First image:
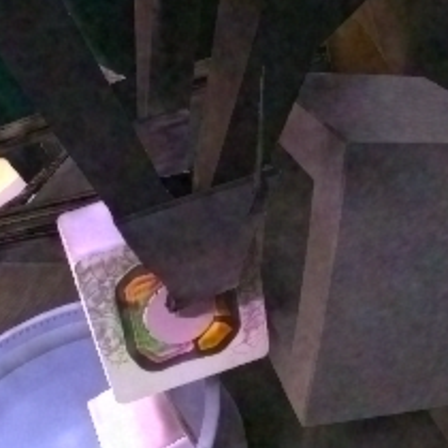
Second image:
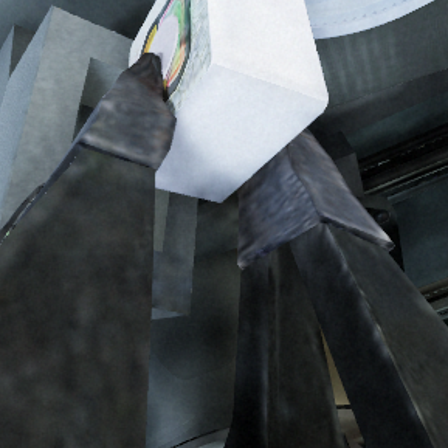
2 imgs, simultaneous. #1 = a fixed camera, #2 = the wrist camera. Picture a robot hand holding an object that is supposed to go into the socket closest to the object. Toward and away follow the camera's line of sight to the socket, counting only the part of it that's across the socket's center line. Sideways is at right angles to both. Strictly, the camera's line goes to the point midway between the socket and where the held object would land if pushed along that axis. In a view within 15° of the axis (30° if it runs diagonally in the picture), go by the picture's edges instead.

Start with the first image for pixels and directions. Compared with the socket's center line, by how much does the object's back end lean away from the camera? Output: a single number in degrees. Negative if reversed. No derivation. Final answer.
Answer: 1
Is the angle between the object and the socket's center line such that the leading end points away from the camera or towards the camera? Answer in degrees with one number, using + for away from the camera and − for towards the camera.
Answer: -1
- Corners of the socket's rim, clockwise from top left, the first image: (271, 135), (315, 181), (291, 358), (257, 296)
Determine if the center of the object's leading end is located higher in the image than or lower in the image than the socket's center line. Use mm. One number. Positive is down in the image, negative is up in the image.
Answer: 3
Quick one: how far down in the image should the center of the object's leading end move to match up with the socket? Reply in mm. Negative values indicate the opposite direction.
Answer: -3
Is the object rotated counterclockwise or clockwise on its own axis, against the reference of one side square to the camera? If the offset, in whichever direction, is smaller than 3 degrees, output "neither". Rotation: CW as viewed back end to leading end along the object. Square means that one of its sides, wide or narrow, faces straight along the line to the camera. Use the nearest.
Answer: Clockwise
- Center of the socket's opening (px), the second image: (125, 151)
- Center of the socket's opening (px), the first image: (282, 246)
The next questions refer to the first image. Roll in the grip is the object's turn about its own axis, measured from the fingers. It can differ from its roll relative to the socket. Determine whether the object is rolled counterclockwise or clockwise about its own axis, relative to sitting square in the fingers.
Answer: Counterclockwise
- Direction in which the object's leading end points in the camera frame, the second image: [-0.43, 0.54, 0.73]
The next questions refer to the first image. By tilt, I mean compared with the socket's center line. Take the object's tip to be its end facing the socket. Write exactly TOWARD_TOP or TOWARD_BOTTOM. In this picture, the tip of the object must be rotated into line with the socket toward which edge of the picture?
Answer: TOWARD_BOTTOM
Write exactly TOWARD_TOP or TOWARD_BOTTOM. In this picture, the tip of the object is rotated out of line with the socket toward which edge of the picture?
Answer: TOWARD_TOP
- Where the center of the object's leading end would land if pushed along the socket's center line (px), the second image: (158, 131)
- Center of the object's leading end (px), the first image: (243, 261)
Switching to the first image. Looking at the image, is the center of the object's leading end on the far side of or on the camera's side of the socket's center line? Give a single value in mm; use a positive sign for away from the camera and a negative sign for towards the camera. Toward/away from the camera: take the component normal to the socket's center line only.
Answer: 11
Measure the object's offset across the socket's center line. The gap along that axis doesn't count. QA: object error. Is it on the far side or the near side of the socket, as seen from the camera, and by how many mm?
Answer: Far side, 11 mm
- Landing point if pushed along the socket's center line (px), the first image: (268, 259)
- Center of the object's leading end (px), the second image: (170, 122)
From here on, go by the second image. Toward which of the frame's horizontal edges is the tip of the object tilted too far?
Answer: Toward the bottom edge
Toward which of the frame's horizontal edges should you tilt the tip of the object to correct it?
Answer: Toward the top edge
